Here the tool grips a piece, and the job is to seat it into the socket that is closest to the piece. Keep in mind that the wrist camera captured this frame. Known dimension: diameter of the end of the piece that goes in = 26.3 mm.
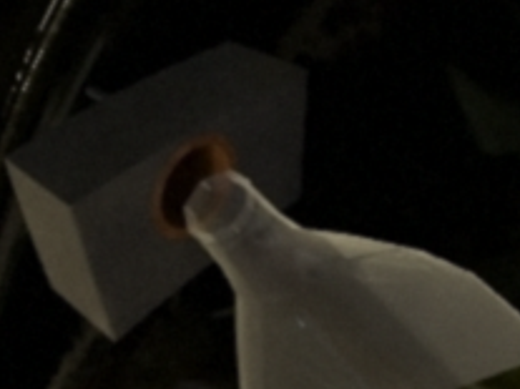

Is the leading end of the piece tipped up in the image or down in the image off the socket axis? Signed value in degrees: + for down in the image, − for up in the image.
-11

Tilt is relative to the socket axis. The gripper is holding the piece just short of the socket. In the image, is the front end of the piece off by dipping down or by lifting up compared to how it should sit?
up

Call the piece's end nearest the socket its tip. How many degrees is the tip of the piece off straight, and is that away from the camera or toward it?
12°, away from the camera

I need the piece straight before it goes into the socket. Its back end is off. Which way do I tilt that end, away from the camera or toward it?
Away from the camera.

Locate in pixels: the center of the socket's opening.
x=196, y=187

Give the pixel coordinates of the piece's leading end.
x=217, y=204

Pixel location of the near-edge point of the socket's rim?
x=170, y=172

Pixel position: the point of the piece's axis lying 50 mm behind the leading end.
x=300, y=293

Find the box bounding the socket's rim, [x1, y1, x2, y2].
[160, 144, 229, 229]

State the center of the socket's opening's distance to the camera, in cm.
20.0 cm

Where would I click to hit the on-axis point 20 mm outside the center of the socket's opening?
x=238, y=211

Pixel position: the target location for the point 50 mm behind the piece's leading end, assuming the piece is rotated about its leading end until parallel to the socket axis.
x=336, y=274

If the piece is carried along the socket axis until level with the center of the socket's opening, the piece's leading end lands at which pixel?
x=199, y=193
